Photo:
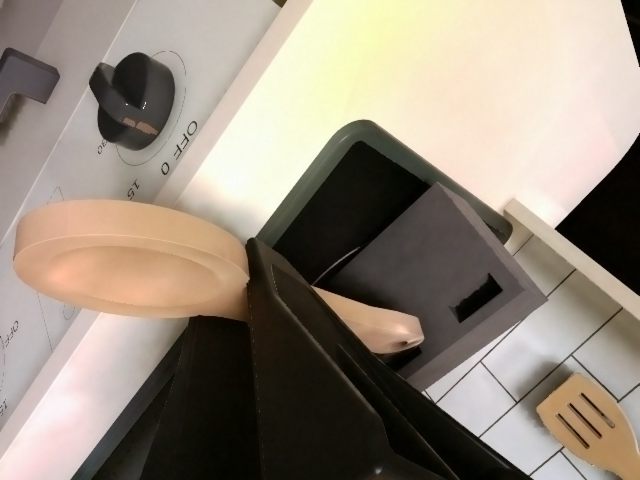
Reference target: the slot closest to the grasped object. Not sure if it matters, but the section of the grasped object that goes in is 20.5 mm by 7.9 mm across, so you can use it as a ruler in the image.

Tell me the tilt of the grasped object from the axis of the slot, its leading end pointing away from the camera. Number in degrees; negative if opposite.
+1
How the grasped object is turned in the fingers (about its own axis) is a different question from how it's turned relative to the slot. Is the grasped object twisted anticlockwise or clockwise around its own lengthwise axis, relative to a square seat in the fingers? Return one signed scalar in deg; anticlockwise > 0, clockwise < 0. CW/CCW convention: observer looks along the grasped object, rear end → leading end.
-15
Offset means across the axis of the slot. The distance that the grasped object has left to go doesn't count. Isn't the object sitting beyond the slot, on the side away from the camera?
No
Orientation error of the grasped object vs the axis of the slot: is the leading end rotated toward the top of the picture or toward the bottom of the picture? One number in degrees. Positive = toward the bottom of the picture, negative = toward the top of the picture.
+5
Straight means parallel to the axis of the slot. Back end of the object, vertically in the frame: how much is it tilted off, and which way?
5°, up
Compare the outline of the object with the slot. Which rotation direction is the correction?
Counterclockwise
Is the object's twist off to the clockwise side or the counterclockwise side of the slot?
clockwise
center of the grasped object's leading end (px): (407, 338)
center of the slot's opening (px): (397, 357)
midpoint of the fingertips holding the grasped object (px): (242, 273)
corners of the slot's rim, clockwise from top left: (374, 362), (410, 334), (422, 352), (385, 380)
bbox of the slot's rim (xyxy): [374, 334, 422, 380]
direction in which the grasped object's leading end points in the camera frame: [0.60, 0.28, 0.75]
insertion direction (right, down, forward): [0.62, 0.20, 0.76]
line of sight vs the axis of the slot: 30°
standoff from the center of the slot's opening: 8.2 mm
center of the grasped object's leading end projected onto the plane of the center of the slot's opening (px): (417, 339)
